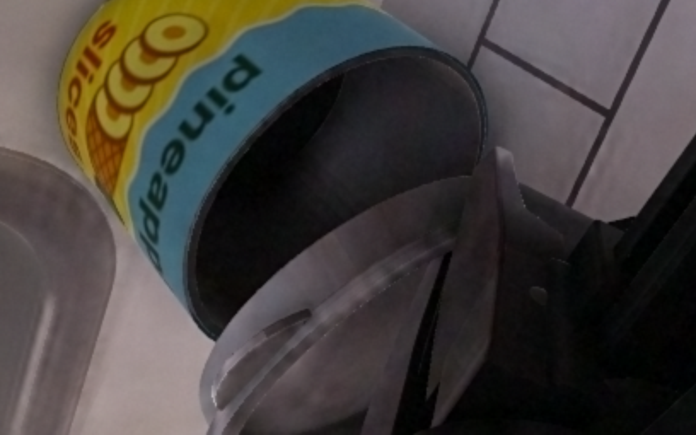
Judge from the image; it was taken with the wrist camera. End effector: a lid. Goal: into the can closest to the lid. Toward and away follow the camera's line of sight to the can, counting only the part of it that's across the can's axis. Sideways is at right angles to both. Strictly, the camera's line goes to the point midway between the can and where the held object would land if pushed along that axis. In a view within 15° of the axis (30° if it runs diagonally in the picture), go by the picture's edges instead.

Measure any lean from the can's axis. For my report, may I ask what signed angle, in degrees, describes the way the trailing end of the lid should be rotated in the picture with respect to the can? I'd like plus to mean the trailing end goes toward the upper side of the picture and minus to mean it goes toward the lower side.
+11°

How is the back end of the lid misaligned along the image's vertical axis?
Tilted down

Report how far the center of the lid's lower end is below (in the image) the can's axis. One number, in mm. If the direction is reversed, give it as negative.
9.3

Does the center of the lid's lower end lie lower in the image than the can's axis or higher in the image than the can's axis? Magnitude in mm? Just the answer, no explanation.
9.3 mm lower

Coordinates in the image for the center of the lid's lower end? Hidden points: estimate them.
(388, 309)

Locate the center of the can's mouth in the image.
(360, 205)

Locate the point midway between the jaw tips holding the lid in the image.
(532, 218)

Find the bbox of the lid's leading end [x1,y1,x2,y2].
[198, 174, 533, 432]

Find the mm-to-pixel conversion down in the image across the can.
5.7

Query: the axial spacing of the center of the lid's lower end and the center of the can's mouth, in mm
19.1

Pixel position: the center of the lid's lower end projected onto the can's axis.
(428, 266)
